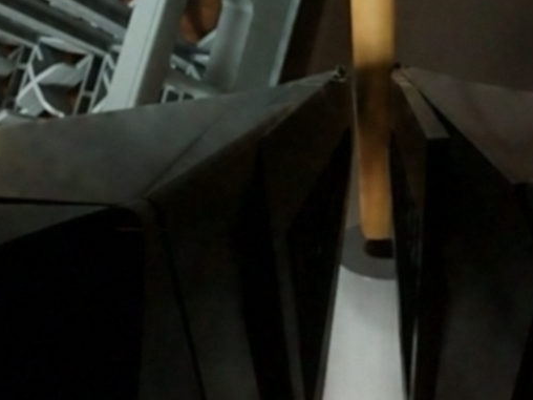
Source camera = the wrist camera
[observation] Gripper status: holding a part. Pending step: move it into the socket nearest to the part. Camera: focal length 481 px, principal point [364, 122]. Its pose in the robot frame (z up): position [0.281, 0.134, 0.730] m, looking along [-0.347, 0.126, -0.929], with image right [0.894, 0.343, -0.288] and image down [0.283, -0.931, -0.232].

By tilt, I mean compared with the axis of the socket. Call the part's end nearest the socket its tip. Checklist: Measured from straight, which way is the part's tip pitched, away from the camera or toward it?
The tip is pitched 14.8° away from the camera.
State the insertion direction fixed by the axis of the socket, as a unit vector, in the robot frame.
[0.13, -0.86, -0.49]
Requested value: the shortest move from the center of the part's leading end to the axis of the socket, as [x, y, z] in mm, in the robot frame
[-1.5, 4.3, -8.0]
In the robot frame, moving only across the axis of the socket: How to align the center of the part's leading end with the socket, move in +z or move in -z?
-z
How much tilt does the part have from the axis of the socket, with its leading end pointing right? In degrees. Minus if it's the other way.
+2.9
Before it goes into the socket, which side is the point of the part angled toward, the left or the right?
It's angled toward the right.
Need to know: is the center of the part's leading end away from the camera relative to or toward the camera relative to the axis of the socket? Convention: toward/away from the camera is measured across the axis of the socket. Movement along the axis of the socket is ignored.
toward
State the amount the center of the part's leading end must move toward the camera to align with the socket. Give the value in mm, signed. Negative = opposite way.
-9
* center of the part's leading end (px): [376, 230]
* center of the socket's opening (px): [383, 248]
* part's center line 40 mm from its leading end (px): [374, 78]
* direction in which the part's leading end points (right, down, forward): [0.02, 0.85, 0.53]
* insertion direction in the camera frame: [-0.04, 0.95, 0.30]
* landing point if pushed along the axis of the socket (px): [374, 267]
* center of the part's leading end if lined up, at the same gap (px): [385, 212]
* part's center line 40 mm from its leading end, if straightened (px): [386, 62]
